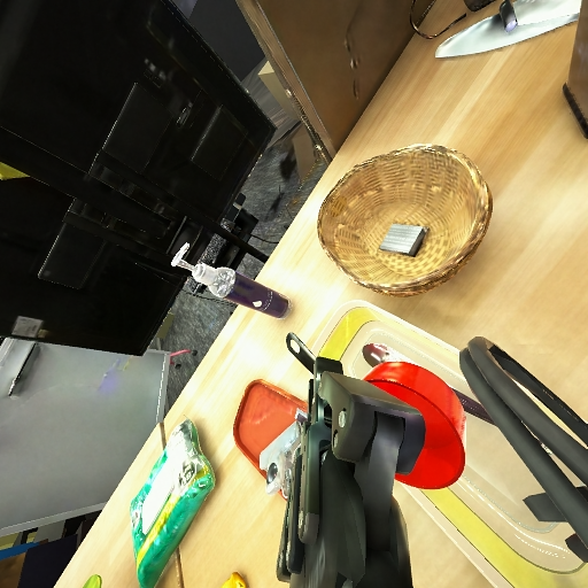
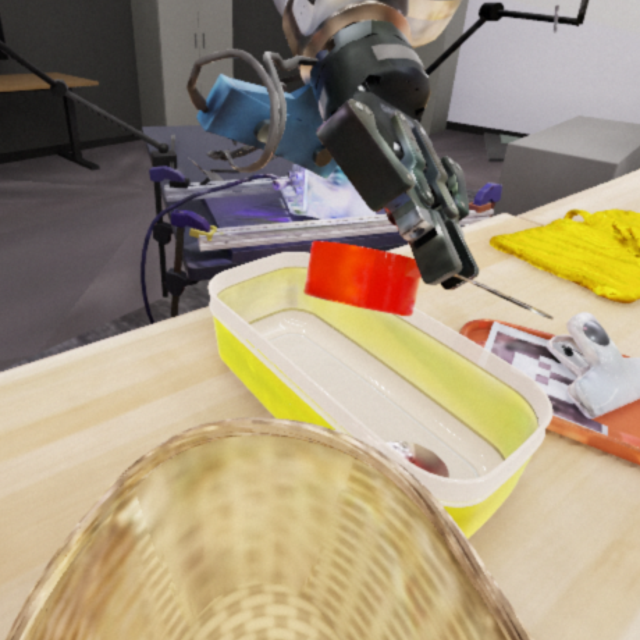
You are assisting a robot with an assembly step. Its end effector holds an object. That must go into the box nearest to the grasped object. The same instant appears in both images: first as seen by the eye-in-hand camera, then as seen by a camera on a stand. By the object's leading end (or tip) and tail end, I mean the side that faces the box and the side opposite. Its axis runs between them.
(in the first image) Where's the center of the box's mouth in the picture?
(415, 404)

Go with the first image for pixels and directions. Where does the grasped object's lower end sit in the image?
(408, 403)

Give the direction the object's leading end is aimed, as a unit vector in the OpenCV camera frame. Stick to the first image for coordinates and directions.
[0.63, -0.18, 0.76]

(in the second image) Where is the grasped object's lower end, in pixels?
(356, 305)

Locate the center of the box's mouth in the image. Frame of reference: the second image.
(352, 330)

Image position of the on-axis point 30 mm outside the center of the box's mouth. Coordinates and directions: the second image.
(357, 292)

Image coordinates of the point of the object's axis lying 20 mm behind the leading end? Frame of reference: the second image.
(362, 275)

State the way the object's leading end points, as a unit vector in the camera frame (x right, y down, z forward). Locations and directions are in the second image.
[-0.20, 0.98, -0.07]

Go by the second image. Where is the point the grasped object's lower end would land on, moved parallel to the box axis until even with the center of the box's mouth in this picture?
(353, 330)

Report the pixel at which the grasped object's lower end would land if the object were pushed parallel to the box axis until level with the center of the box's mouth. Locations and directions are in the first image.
(415, 404)

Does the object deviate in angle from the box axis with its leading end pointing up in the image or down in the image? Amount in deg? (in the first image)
30° up

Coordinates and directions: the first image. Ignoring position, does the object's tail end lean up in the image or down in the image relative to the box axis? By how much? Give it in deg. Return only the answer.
30° down
